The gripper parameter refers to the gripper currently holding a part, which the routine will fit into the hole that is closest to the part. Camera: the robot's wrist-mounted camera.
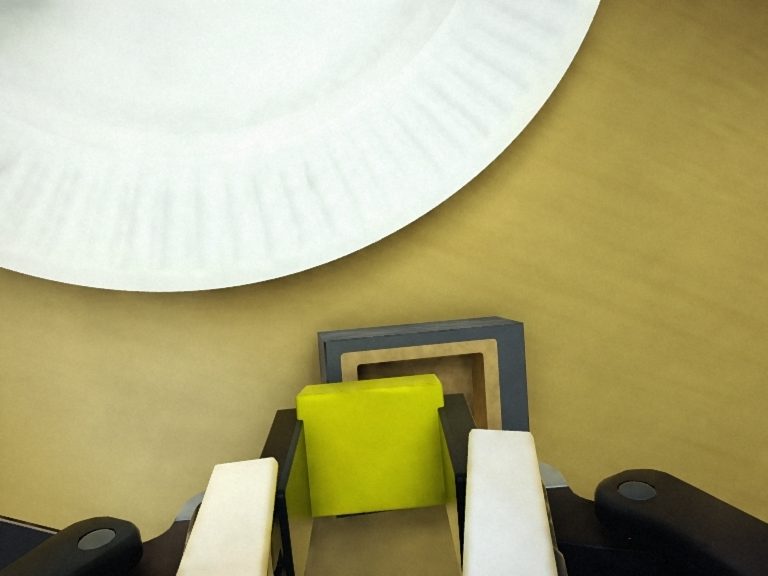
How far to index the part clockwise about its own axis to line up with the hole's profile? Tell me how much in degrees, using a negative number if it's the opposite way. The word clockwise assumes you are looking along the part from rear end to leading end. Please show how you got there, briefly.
Across its leading end, its midline runs from [309, 439] to [440, 427]
Matched to the hole, that would run from [309, 438] to [441, 428]
So it's rolled about 1° anticlockwise
Answer: 1
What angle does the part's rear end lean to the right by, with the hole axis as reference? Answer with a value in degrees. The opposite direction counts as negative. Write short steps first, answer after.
Leading end at [375, 433]
10 mm back along its center line: [374, 442]
If it were straight, that would be at [382, 445]
The difference has a component of 8.0 px to the left
At about 4.42 px/mm, that's 8.0 / 4.42 = 1.8 mm
Its rear end leans asin(1.8 / 10) = 10° that way, so its leading end points to the right
Answer: -10
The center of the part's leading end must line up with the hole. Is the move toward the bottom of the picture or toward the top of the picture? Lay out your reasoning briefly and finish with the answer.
Leading end at [375, 433], hole at [424, 411]
Gap along the axis ≈ 4.0 mm
Pushed straight in, it lands at [372, 429]
Its miss has a component of 15.5 px toward the bottom of the picture
Scale that way ≈ 4.01 px/mm
Offset = 15.5 / 4.01 = 3.9 mm
Answer: Up
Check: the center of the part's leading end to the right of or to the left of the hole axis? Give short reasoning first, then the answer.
Leading end at [375, 433], hole at [424, 411]
Gap along the axis ≈ 4.0 mm
Pushed straight in, it lands at [372, 429]
Its miss has a component of 52.2 px to the left
Scale that way ≈ 3.97 px/mm
Offset = 52.2 / 3.97 = 13.1 mm
Answer: Left
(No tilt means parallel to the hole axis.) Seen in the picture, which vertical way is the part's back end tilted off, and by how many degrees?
Up, 4°
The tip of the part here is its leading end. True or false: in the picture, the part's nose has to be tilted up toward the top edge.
True
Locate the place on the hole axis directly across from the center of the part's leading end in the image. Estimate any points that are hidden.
[428, 415]
